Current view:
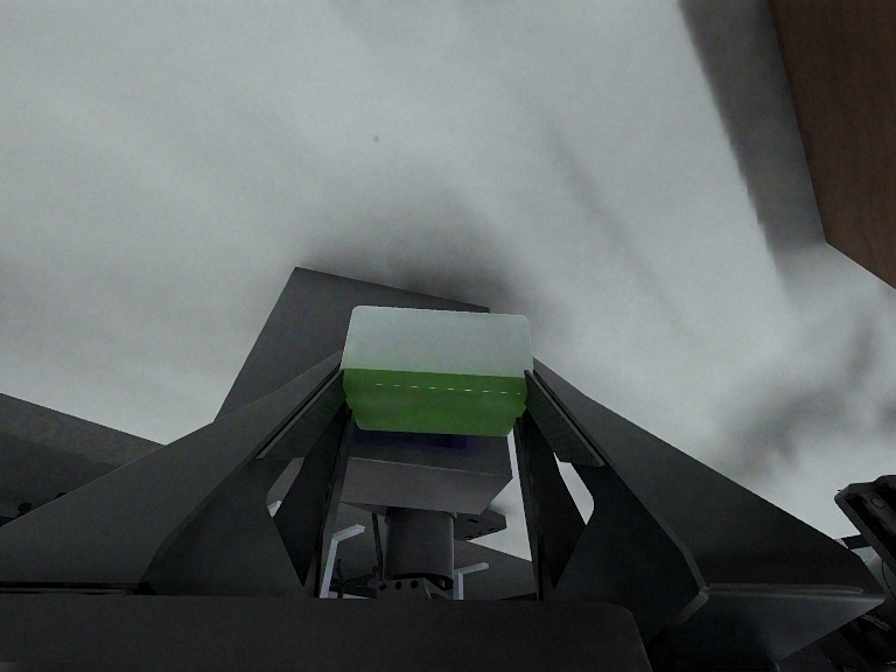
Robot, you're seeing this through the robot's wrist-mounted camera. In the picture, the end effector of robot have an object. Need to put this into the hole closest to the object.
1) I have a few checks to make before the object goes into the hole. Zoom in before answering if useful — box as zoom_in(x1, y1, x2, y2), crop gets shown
zoom_in(170, 290, 520, 640)
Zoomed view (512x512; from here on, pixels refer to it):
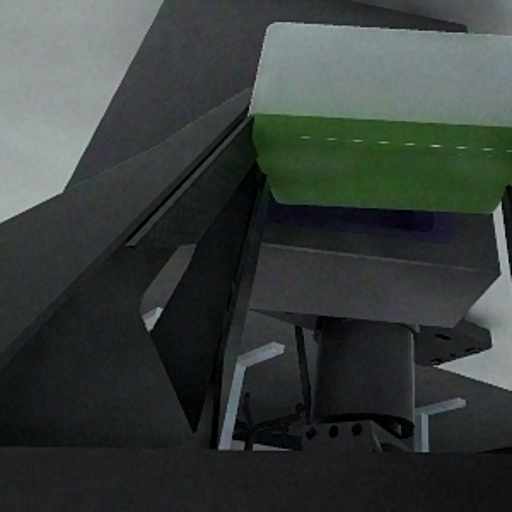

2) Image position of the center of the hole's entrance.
(332, 170)

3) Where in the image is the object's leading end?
(388, 158)

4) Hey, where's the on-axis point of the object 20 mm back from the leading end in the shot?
(391, 122)

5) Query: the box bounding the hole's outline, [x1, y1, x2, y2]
[209, 110, 434, 233]

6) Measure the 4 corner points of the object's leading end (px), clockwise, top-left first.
(291, 106), (489, 117), (495, 216), (274, 205)

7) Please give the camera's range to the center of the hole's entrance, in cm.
13.8 cm

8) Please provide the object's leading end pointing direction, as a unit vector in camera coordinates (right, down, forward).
[-0.06, 0.54, 0.84]

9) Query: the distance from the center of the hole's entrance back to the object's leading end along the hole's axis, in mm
9

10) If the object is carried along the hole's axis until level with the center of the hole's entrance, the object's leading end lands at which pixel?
(380, 178)

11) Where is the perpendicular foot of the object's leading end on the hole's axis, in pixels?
(338, 149)

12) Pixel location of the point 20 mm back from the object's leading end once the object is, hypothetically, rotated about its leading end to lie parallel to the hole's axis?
(410, 106)

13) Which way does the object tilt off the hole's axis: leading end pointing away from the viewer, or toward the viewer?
away

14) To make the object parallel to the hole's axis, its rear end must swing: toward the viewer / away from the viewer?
away

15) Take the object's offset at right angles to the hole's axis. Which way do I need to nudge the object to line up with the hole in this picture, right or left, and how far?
Left, 12 mm

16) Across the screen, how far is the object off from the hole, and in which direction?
12 mm to the right

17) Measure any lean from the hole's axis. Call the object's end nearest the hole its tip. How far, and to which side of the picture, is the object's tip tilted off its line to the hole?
8.3° to the right

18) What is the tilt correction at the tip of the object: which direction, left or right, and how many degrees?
Left, 8.3°

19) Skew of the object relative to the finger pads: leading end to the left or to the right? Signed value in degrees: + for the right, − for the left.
-1.2

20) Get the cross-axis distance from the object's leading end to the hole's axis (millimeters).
13
